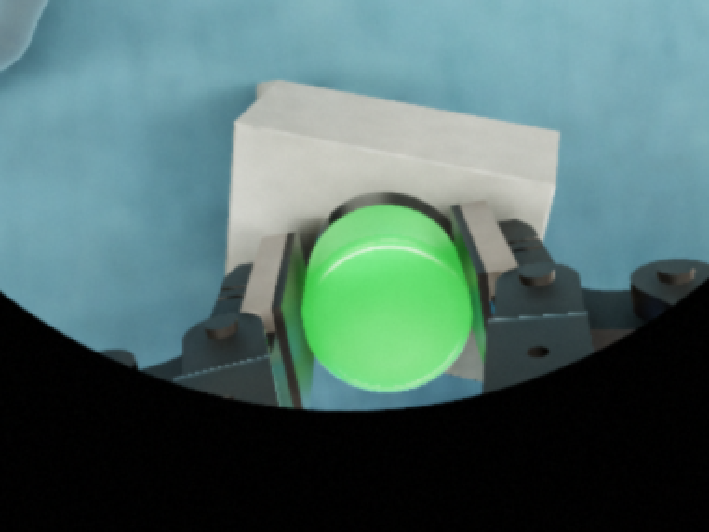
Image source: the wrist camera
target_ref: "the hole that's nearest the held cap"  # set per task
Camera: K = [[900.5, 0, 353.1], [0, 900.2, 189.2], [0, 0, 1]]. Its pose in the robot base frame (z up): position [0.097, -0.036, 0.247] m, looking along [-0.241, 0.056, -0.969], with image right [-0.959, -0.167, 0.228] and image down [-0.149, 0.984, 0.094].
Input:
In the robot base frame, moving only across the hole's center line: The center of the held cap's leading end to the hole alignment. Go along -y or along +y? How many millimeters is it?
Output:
0 mm

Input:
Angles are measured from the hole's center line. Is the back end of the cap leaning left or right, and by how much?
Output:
Right, 9.6°

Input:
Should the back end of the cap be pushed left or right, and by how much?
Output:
Left, 9.6°

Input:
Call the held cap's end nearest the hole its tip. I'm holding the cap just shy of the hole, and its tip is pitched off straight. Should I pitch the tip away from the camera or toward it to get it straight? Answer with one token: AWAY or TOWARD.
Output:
TOWARD

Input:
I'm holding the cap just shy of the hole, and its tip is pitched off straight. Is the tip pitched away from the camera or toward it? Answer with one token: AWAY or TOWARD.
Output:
AWAY

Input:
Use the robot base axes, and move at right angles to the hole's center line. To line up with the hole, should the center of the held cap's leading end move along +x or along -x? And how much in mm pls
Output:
0 mm

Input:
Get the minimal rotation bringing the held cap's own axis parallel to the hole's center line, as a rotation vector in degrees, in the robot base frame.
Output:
[-10, 11, -1]

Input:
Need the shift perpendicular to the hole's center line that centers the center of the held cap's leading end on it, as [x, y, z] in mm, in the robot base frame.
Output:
[0.0, 0.1, -0.1]

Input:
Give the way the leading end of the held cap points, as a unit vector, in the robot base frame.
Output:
[-0.19, -0.23, -0.95]
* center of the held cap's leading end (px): (384, 278)
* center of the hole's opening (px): (390, 263)
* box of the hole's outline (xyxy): [314, 192, 468, 330]
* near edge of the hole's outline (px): (417, 198)
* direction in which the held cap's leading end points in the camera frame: [0.01, -0.28, 0.96]
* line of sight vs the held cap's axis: 22.2°
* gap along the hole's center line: 7 mm
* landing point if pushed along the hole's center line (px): (390, 262)
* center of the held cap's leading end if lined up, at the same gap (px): (384, 279)
